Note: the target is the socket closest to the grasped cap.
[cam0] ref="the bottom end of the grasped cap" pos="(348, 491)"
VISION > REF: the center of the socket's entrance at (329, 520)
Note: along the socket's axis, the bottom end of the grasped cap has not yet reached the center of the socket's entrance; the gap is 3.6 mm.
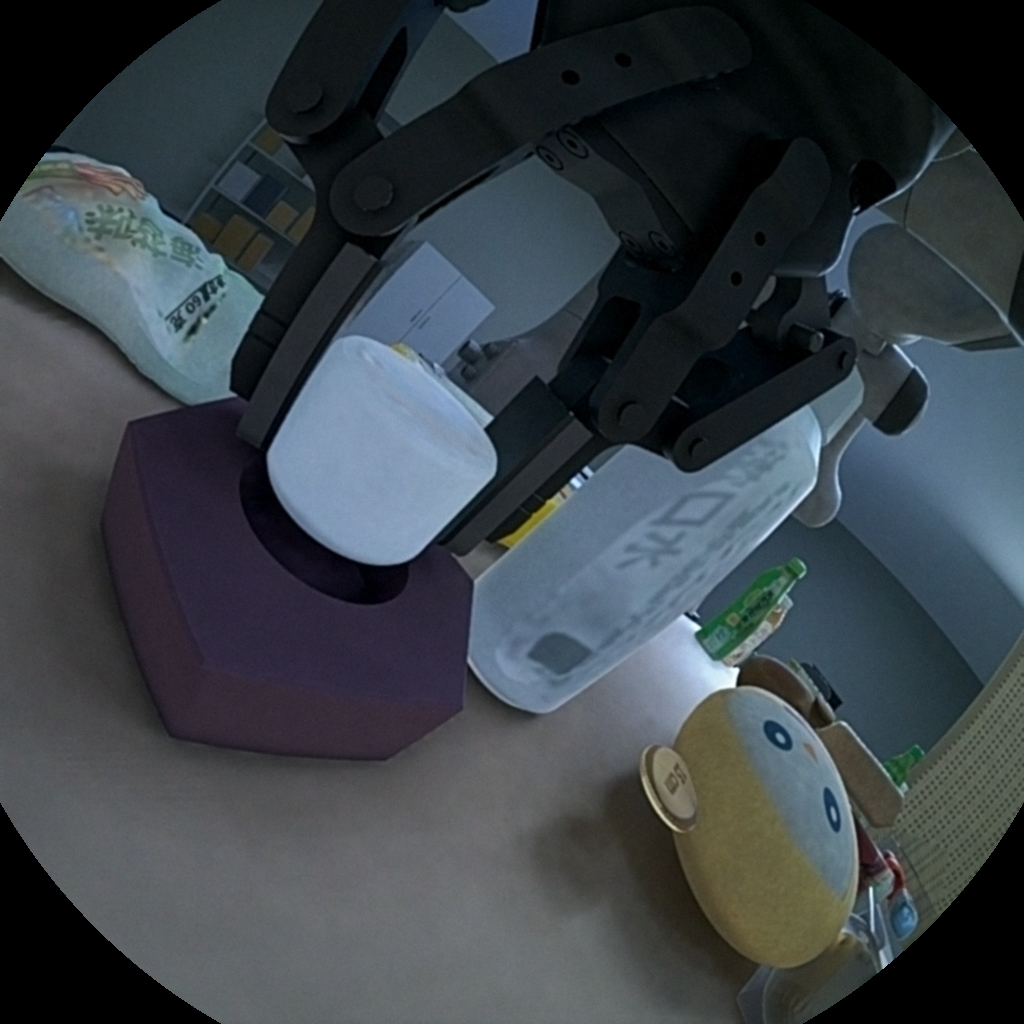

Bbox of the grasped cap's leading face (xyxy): [264, 428, 421, 568]
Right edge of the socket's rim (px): (408, 580)
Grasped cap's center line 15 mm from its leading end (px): (390, 436)
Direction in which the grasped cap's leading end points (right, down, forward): [-0.69, 0.65, 0.31]
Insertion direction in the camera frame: [-0.70, 0.68, 0.23]
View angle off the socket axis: 59 deg
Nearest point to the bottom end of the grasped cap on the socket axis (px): (340, 506)
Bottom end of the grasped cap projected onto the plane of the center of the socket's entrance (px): (338, 504)

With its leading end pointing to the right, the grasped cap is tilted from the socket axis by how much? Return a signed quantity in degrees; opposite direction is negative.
+1

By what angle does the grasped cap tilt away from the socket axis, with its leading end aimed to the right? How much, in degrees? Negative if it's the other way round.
+1

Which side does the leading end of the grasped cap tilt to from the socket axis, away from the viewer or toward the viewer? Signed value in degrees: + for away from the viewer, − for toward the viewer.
+5

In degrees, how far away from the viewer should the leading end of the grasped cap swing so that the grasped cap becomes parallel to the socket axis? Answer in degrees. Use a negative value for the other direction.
-5

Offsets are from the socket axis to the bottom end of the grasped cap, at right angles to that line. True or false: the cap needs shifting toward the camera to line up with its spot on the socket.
True
